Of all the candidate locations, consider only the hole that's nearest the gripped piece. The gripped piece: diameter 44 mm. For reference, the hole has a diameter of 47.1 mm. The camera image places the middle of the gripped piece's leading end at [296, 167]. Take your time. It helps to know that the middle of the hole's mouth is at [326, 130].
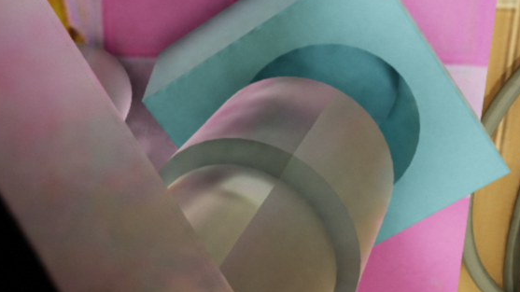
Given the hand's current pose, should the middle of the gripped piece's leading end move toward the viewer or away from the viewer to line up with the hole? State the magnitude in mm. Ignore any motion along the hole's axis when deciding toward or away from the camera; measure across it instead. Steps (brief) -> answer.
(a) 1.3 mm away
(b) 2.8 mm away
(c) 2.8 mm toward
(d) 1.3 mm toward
Leading end at [296, 167], hole at [326, 130]
Gap along the axis ≈ 24.7 mm
Pushed straight in, it lands at [293, 124]
Its miss has a component of 10.1 px toward the viewer
Scale that way ≈ 3.56 px/mm
Offset = 10.1 / 3.56 = 2.8 mm
Answer: b
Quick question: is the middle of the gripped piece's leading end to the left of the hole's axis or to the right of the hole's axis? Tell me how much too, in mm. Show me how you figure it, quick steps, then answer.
Leading end at [296, 167], hole at [326, 130]
Gap along the axis ≈ 24.7 mm
Pushed straight in, it lands at [293, 124]
Its miss has a component of 32.1 px to the left
Scale that way ≈ 3.92 px/mm
Offset = 32.1 / 3.92 = 8.2 mm
Answer: 8.2 mm left
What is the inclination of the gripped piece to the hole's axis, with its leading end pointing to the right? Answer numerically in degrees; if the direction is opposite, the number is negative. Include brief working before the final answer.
Leading end at [296, 167]
30 mm back along its center line: [256, 228]
If it were straight, that would be at [301, 235]
The difference has a component of 44.3 px to the left
At about 5.06 px/mm, that's 44.3 / 5.06 = 8.8 mm
Its rear end leans asin(8.8 / 30) = 17° that way, so its leading end points to the right
Answer: 17
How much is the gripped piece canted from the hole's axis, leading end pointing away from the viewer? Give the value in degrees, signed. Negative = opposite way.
4
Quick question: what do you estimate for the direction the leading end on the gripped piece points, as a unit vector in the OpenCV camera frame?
[0.38, -0.30, 0.88]
